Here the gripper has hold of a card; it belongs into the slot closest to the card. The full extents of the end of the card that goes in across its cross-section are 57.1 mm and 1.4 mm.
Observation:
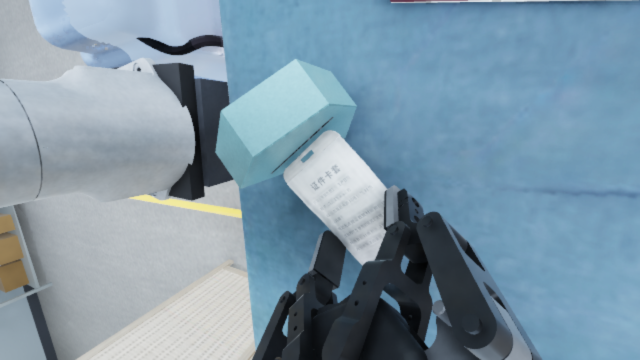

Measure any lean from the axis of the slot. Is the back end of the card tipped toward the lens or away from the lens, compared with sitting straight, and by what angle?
Away from the lens, 8°
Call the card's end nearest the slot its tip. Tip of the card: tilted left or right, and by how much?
Left by 7°
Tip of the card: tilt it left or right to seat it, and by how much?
Right by 7°
